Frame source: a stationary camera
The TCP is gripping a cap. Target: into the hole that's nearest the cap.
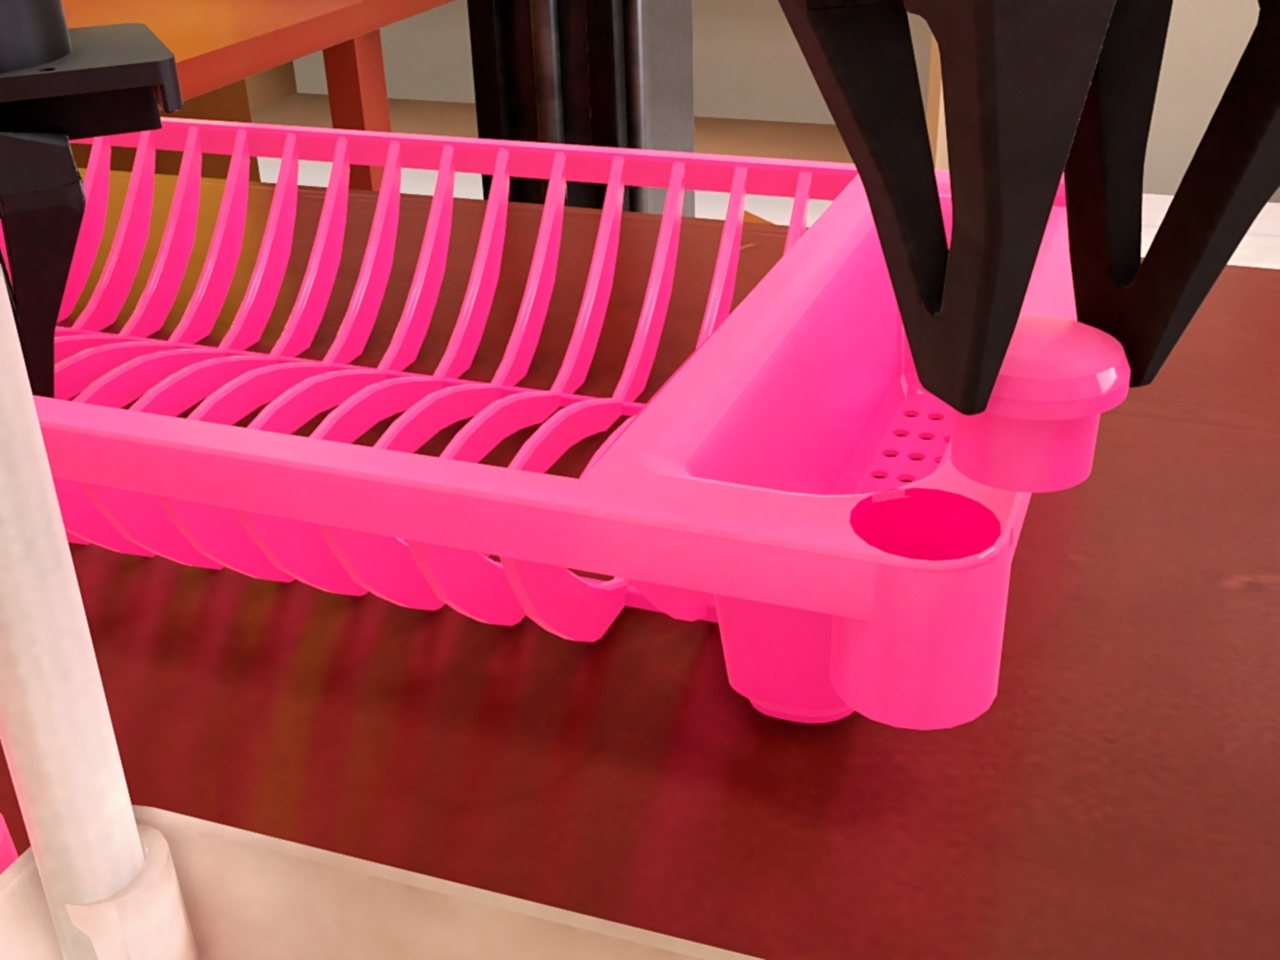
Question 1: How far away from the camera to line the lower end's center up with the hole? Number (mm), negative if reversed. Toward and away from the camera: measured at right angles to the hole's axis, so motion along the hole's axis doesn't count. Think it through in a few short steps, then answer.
Lower end at (1020,461), hole at (924,523)
Gap along the axis ≈ 9.0 mm
Pushed straight in, it lands at (1014,510)
Its miss has a component of 21.5 px away from the camera
Scale that way ≈ 2.93 px/mm
Offset = 21.5 / 2.93 = 7.3 mm
Answer: -7.3

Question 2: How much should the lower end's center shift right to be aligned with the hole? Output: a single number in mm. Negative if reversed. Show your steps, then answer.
Lower end at (1020,461), hole at (924,523)
Gap along the axis ≈ 9.0 mm
Pushed straight in, it lands at (1014,510)
Its miss has a component of 88.9 px right
Scale that way ≈ 6.3 px/mm
Offset = 88.9 / 6.3 = 14.1 mm
Answer: -14.1

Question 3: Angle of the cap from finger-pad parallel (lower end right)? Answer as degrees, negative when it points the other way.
0
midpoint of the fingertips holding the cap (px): (1034,389)
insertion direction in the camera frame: [0.03, 0.89, 0.46]
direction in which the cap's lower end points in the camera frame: [0.02, 0.89, 0.45]
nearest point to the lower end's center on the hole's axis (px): (928,474)
